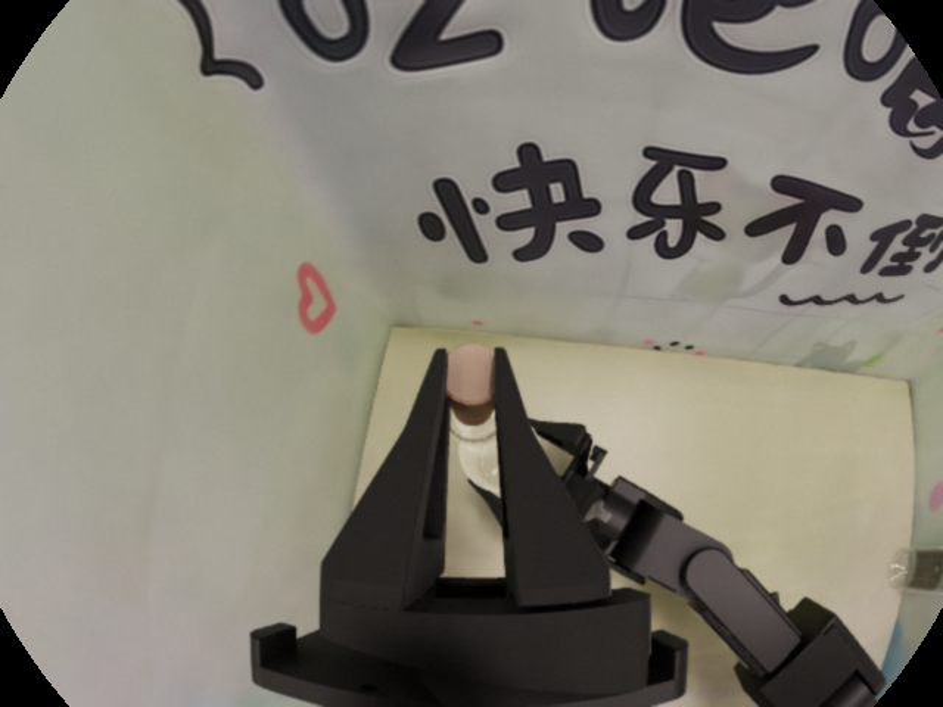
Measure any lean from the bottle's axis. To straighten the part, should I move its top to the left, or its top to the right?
Top to the left

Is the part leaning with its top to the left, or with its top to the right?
Top to the right

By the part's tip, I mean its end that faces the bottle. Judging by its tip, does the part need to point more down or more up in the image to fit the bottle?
up

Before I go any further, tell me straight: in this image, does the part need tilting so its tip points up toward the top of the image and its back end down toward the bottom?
Yes

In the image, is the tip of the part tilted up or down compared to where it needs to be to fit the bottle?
down
